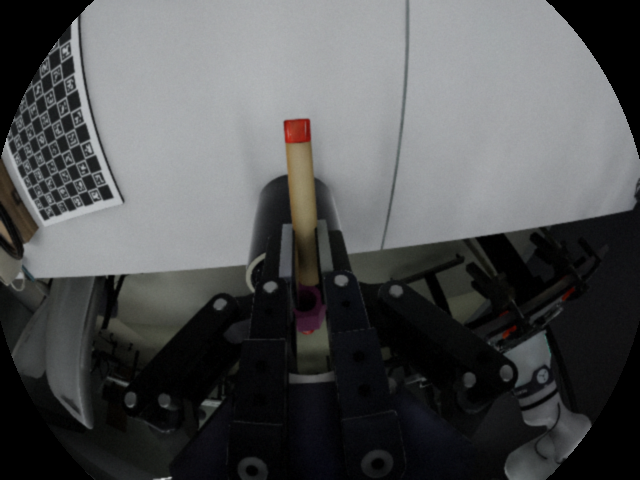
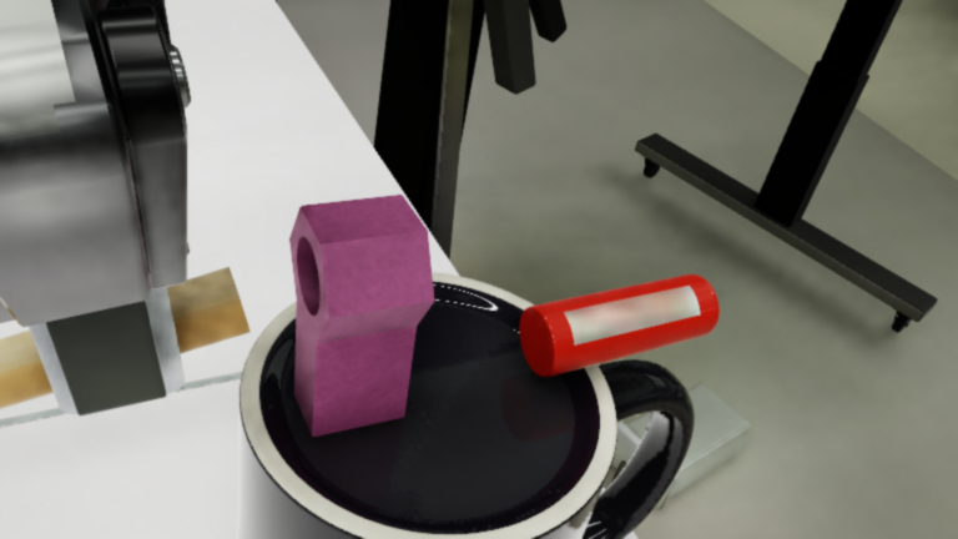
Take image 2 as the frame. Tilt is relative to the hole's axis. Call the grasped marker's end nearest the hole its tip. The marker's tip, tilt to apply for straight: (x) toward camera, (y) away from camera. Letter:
y

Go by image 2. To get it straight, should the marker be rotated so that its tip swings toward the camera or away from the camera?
Away from the camera

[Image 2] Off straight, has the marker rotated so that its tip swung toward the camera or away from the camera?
Toward the camera

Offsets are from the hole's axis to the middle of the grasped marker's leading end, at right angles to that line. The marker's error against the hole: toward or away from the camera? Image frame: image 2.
Away

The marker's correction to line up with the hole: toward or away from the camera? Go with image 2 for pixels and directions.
Toward

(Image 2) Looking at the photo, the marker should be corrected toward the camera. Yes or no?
Yes

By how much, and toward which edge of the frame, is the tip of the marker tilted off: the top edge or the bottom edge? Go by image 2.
9° toward the top edge

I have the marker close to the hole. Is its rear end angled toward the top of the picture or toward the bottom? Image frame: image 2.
Bottom

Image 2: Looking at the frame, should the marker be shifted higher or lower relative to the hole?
Higher

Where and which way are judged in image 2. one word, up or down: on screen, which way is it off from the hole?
down
